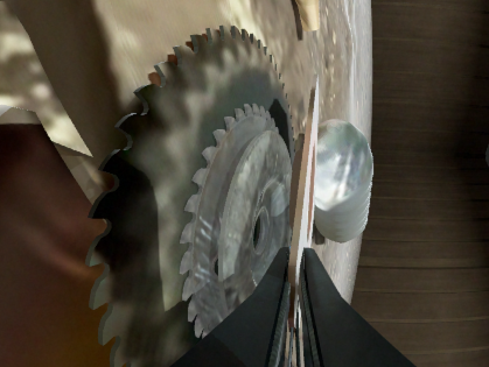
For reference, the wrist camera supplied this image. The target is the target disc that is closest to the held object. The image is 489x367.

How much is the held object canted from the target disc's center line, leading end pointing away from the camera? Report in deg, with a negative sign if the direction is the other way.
-7
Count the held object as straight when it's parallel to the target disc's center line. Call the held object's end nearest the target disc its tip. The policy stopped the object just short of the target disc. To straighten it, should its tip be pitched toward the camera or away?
Its tip should be pitched away from the camera.
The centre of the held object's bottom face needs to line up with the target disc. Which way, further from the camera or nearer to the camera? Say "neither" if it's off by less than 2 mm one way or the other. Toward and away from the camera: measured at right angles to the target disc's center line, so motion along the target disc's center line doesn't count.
Nearer
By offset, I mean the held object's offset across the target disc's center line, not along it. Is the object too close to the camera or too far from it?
Too far
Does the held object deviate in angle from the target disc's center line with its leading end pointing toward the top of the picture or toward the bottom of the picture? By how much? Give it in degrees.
0 deg
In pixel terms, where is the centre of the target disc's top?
(272, 228)
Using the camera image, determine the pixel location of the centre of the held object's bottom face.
(294, 190)
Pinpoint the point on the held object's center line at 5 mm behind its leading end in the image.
(304, 191)
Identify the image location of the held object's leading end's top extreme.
(297, 150)
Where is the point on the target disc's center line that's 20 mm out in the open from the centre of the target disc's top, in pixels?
(317, 233)
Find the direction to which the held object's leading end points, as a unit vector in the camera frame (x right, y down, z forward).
[-0.99, -0.06, 0.11]
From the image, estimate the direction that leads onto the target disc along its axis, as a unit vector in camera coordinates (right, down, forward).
[-0.97, -0.04, 0.24]
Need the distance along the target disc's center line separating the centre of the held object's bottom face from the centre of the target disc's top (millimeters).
5.3 mm
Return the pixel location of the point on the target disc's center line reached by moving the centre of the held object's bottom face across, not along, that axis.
(284, 230)
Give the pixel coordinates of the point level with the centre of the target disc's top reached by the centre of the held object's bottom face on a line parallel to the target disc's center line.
(284, 189)
